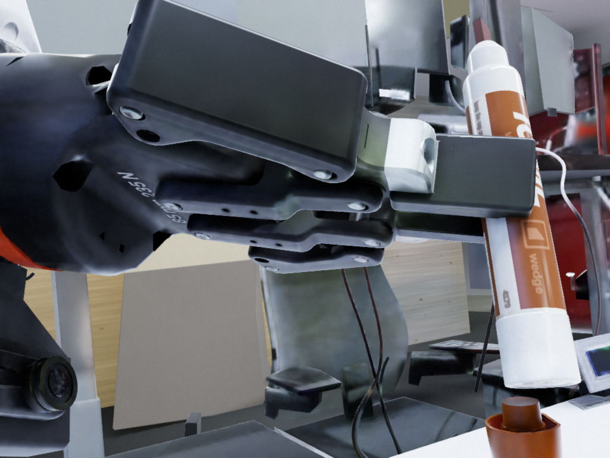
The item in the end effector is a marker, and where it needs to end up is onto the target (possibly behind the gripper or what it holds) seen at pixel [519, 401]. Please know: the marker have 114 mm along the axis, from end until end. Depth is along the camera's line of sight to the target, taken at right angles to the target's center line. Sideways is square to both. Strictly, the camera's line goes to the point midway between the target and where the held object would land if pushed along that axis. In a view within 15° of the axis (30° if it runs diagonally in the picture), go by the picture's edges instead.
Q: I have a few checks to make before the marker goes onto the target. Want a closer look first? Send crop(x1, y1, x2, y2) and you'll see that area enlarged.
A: crop(430, 250, 610, 430)
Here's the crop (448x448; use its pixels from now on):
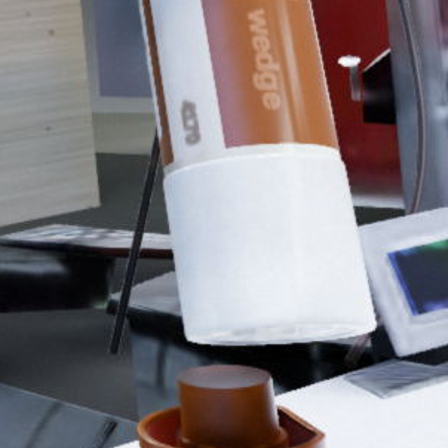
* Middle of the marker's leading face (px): (279, 335)
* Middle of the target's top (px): (223, 376)
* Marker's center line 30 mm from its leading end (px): (230, 49)
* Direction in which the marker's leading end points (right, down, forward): [0.02, 0.93, -0.37]
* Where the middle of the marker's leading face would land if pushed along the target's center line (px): (285, 386)
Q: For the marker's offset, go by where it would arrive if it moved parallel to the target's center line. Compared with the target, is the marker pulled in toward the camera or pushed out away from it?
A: Pulled in
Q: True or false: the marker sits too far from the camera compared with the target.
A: False
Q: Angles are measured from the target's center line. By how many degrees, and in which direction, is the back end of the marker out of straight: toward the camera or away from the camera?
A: 19°, away from the camera
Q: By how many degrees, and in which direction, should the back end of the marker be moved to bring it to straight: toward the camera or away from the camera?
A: 19°, toward the camera
